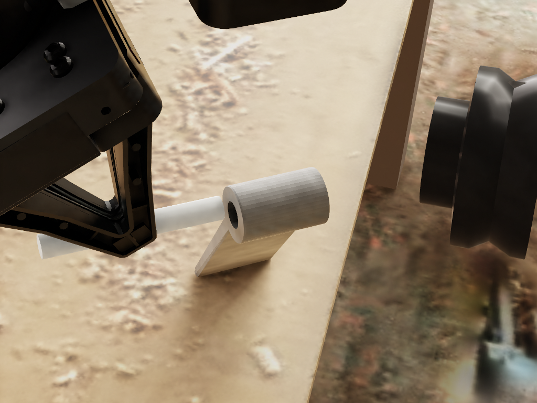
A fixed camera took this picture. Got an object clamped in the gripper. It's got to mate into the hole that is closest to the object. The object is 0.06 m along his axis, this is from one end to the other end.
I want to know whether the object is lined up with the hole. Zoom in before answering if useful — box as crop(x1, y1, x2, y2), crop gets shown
crop(130, 140, 270, 280)
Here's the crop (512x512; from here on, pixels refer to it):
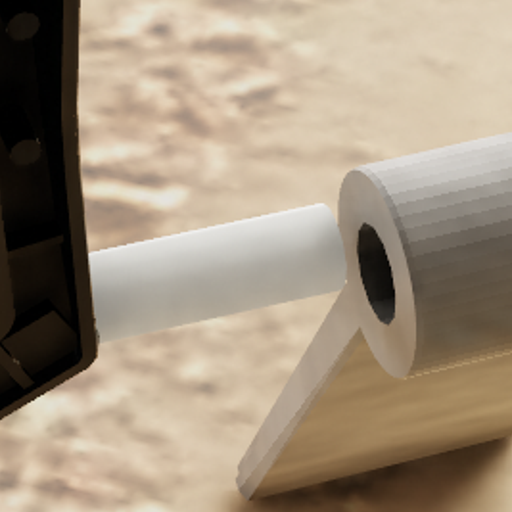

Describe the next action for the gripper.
Move the object 3.3 mm down in the image and 2.5 mm towards the camera. Then push it straight in.

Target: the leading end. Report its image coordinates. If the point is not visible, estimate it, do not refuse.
(331, 246)

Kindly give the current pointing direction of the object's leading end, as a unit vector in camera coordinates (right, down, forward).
[0.93, -0.20, 0.31]

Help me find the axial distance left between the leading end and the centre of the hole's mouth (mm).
2.7 mm

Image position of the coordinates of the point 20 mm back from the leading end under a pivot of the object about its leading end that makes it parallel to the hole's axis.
(119, 295)

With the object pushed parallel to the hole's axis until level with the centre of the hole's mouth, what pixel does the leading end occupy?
(359, 240)
